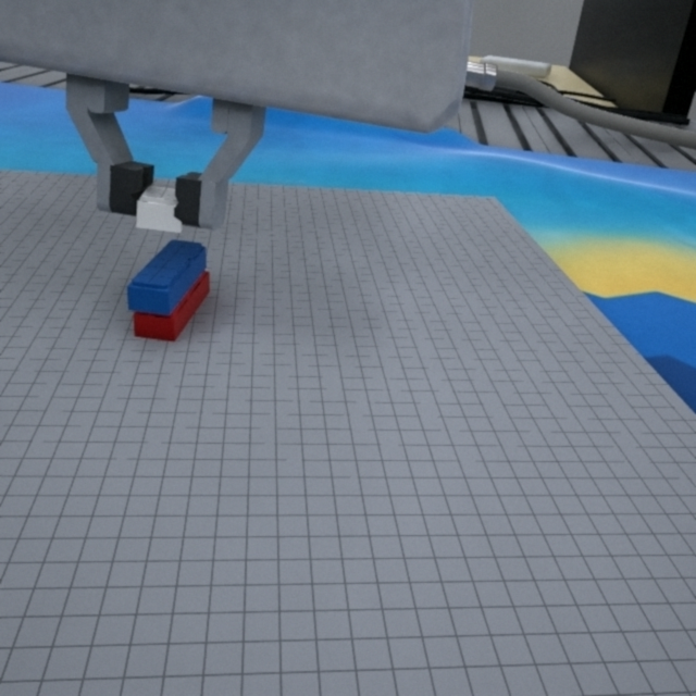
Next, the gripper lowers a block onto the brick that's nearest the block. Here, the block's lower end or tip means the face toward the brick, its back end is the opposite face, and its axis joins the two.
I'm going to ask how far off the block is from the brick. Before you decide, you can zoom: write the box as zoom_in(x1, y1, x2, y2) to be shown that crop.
zoom_in(70, 140, 250, 320)
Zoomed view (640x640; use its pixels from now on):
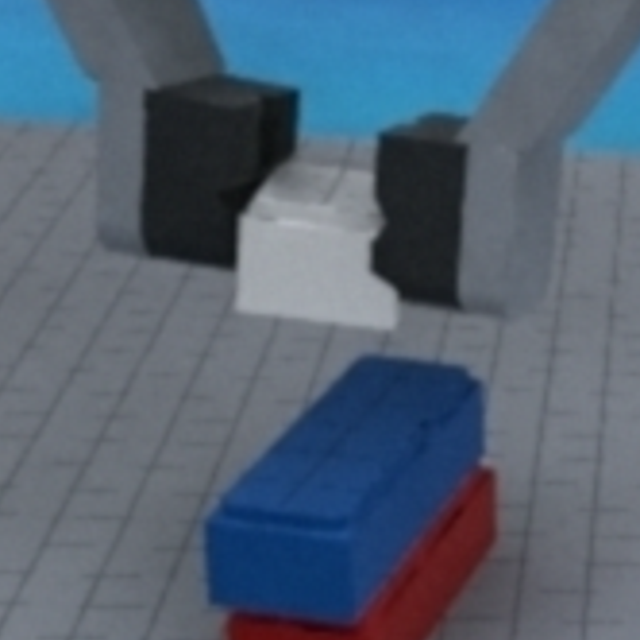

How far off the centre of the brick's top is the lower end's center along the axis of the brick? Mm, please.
16.0 mm

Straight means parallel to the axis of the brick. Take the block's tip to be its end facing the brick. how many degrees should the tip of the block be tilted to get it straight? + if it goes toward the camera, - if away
-6°

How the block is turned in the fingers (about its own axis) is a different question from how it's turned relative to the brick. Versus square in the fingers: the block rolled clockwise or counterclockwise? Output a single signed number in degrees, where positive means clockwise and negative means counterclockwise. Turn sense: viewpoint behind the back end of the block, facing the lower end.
-14

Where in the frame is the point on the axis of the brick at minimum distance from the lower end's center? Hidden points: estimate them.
(347, 287)

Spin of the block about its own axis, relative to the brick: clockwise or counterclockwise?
Counterclockwise

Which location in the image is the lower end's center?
(328, 295)

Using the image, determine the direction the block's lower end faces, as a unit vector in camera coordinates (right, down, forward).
[-0.15, 0.92, 0.36]

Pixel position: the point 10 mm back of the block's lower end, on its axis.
(334, 201)

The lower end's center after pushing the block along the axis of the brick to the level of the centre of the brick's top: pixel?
(334, 436)

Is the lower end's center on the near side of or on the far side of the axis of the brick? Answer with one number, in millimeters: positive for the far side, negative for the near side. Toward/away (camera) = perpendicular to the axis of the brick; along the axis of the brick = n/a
-2.5

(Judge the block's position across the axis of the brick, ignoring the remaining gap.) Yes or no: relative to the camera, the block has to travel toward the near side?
No

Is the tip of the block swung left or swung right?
It's swung left.

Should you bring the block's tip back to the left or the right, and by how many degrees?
The right, 5°
